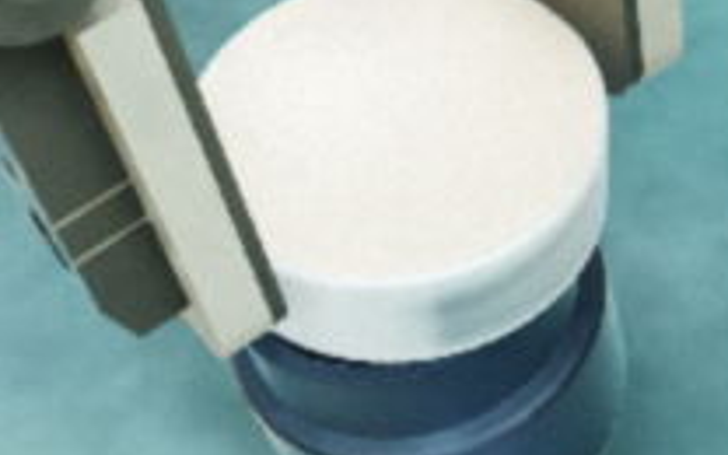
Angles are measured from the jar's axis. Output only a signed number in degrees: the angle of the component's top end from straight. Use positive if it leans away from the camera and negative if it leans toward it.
-3
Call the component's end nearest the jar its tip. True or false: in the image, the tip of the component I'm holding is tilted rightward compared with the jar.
False
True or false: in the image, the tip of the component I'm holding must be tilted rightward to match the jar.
True
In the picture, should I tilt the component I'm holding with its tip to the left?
No
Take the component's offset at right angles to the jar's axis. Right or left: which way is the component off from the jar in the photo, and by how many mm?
Right, 3 mm
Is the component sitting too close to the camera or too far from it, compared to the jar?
Too far
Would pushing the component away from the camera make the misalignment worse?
Yes
